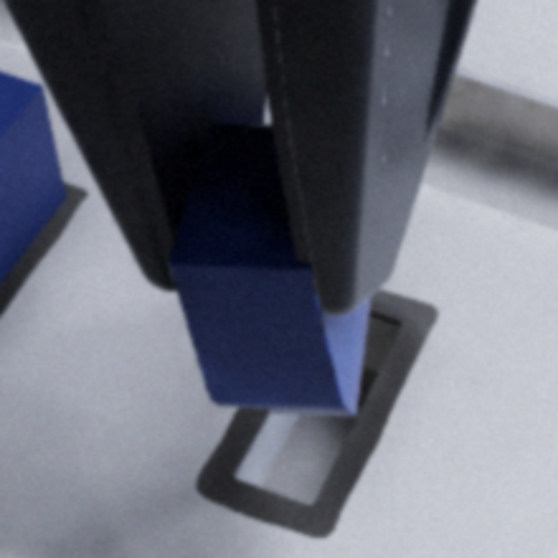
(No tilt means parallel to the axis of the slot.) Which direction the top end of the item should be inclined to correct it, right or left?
It should be inclined to the right.
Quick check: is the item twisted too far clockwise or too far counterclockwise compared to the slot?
counterclockwise
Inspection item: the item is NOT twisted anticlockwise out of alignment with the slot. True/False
False
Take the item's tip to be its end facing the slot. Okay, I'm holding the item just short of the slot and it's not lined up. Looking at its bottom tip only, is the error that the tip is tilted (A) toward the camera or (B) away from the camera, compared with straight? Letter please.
B
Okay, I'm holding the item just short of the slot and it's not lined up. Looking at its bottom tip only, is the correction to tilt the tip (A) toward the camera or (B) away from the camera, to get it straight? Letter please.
A
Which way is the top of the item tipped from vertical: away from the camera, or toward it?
toward
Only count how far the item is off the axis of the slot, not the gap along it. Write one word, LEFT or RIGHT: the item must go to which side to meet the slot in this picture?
LEFT
